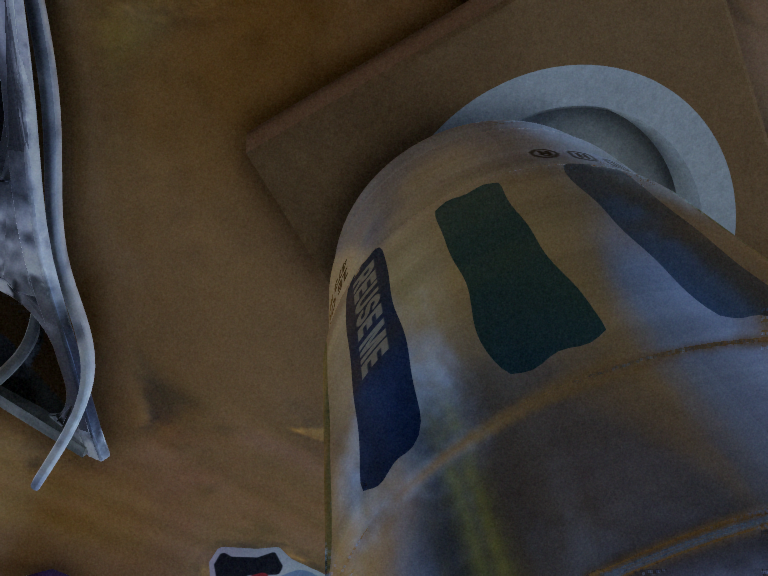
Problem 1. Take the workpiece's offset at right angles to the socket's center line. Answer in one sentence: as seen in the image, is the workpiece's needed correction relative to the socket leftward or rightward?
Its needed correction is rightward.
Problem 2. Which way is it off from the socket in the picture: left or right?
Left
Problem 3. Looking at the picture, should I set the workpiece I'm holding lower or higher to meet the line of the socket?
lower
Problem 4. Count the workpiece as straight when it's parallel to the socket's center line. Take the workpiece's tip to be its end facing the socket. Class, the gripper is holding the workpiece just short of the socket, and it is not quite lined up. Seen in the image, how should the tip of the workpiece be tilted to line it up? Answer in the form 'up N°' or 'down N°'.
down 11°
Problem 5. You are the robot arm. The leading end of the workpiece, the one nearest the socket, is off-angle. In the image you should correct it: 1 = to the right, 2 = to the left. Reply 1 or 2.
2
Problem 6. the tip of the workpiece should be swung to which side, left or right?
left
